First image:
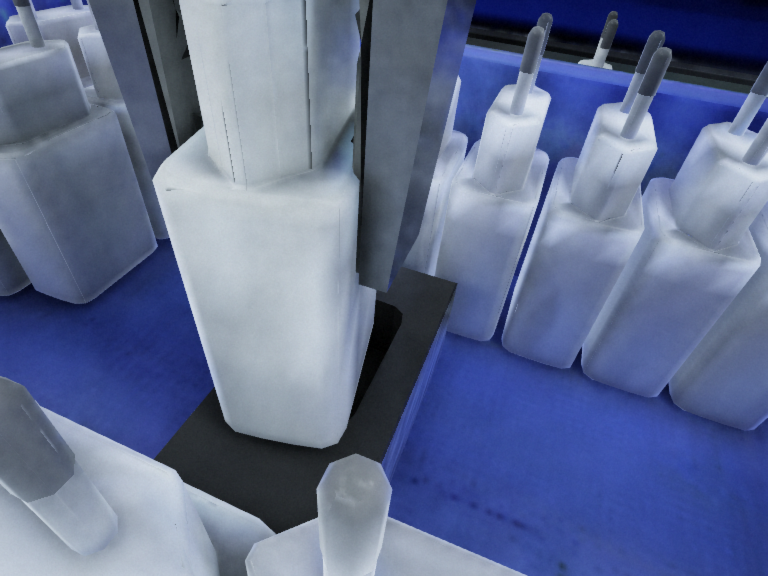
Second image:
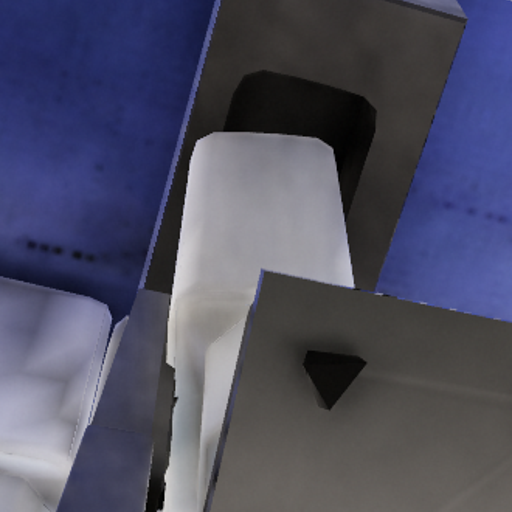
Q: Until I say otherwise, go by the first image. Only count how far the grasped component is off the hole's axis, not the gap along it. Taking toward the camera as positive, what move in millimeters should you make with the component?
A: -6.8 mm

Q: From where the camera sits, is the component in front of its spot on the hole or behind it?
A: in front

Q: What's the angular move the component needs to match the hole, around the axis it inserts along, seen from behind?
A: 12 degrees clockwise

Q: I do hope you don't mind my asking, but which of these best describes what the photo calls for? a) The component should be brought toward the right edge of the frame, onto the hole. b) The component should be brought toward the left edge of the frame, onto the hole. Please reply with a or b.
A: a

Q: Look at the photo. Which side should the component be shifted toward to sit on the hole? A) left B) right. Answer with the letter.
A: B
